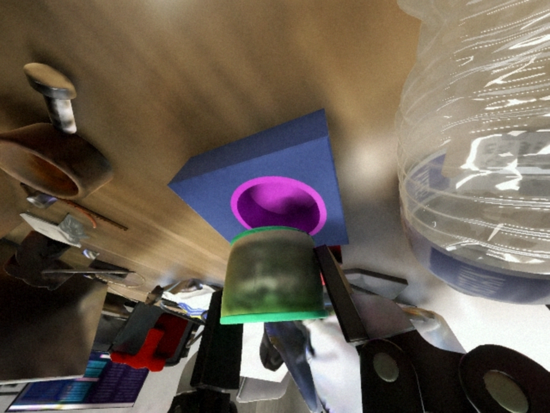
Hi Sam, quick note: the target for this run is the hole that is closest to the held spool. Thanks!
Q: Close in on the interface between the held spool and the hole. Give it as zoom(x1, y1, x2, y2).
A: zoom(140, 90, 390, 340)
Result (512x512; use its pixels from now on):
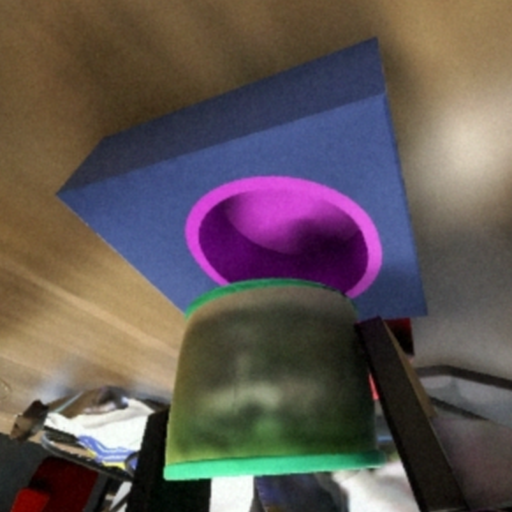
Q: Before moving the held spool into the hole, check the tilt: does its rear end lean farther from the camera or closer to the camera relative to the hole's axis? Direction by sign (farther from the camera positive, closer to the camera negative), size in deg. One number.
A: 5
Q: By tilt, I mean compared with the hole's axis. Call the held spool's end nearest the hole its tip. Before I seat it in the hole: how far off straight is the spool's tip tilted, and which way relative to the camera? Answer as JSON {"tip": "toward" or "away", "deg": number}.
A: {"tip": "toward", "deg": 5}
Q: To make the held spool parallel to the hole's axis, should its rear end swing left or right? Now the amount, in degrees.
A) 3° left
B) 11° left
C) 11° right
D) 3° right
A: B
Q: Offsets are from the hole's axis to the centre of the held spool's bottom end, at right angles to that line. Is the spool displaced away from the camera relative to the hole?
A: Yes
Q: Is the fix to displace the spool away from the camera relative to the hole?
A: No
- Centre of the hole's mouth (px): [283, 256]
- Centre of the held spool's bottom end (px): [273, 320]
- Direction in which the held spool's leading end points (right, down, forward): [-0.04, -0.81, 0.59]
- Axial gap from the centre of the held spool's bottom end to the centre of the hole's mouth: 16.0 mm
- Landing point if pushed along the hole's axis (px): [280, 274]
